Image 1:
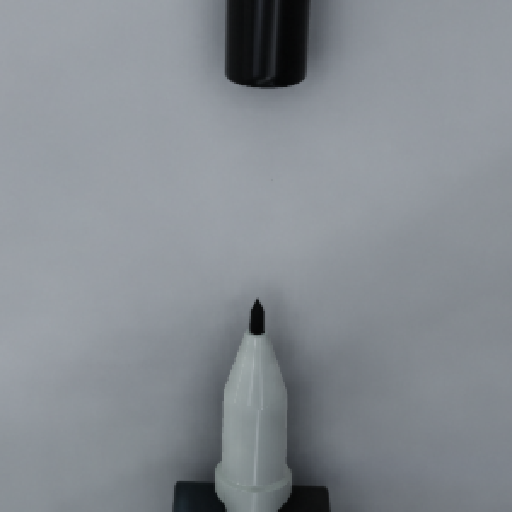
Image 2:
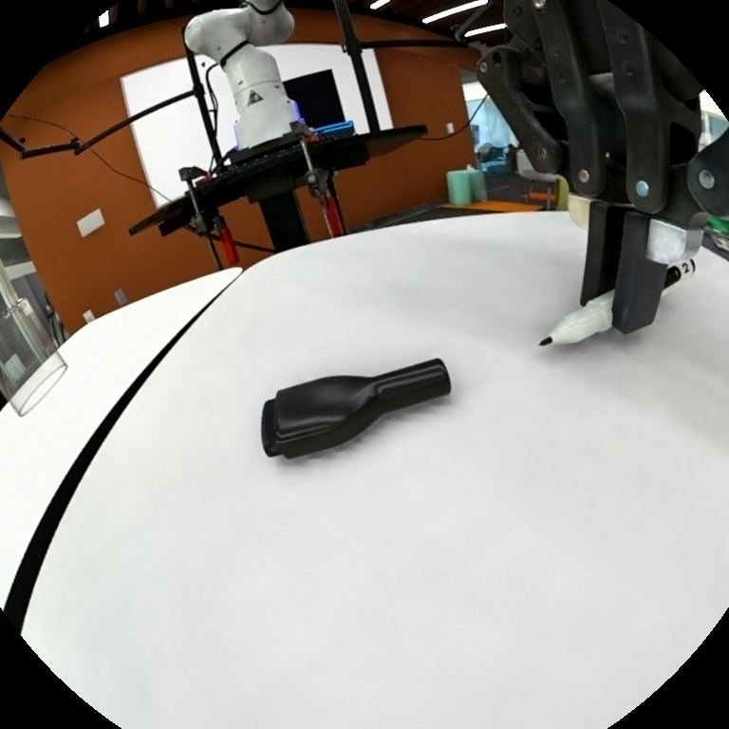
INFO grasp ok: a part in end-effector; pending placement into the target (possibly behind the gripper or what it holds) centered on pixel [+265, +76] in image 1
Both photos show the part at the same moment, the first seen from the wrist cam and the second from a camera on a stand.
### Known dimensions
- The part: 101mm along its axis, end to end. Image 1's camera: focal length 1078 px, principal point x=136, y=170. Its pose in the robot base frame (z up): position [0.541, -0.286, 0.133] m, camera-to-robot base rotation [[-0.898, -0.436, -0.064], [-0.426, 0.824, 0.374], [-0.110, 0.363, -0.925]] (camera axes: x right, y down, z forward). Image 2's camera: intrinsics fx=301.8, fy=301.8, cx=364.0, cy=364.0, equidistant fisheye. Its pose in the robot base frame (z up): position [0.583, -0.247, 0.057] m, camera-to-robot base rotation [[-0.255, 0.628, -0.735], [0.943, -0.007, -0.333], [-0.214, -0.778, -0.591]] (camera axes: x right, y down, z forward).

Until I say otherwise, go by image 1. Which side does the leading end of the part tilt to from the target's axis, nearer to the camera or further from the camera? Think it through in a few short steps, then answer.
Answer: Leading end at x=257, y=296
20 mm back along its center line: x=254, y=433
If it were straight, that would be at x=253, y=423
The difference has a component of 11.0 px nearer to the camera
At about 4.25 px/mm, that's 11.0 / 4.25 = 2.6 mm
Its tail end leans asin(2.6 / 20) = 7° that way, so its leading end points further from the camera
=> Further
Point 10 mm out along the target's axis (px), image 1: x=263, y=153
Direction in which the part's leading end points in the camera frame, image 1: [-0.01, -0.97, -0.24]
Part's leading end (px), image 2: x=538, y=345
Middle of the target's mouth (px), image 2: x=444, y=376
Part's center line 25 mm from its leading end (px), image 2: x=594, y=317
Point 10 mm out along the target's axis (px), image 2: x=478, y=365
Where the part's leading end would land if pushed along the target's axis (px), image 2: x=444, y=376
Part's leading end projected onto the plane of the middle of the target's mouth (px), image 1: x=264, y=76
